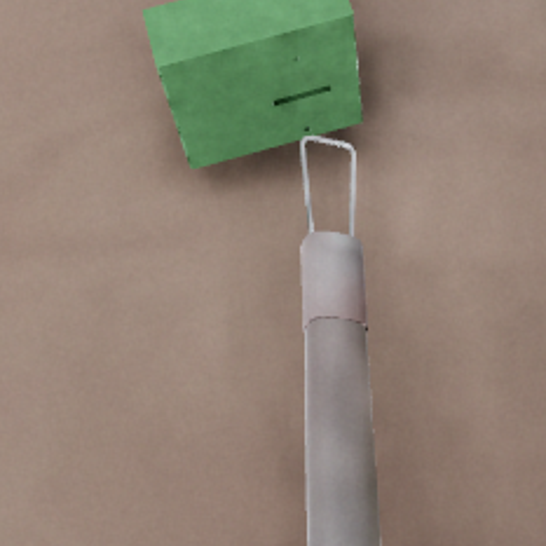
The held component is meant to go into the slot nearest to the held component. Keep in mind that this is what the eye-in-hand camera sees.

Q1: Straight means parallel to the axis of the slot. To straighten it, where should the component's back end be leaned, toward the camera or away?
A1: It should be leaned away from the camera.
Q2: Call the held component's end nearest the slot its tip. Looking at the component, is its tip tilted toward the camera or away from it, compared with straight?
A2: away
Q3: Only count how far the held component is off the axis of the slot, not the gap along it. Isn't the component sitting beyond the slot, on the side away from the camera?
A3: No
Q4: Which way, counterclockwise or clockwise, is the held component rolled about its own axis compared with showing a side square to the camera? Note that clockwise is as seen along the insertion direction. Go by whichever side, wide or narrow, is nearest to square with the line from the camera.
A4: clockwise
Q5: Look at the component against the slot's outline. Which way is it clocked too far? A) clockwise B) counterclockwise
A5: A
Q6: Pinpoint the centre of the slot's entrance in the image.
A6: [301, 95]
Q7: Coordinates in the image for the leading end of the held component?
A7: [327, 138]
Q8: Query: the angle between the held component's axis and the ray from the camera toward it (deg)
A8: 48
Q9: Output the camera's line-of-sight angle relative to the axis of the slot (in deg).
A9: 54
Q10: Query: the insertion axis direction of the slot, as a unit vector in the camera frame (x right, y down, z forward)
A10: [-0.26, -0.80, 0.54]
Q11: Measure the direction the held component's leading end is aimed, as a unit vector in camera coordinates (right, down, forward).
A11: [-0.02, -0.77, 0.64]
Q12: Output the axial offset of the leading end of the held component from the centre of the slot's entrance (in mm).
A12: 14.4
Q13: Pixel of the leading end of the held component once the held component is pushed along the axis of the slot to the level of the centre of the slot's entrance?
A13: [310, 88]
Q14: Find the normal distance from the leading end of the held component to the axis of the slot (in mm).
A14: 2.9
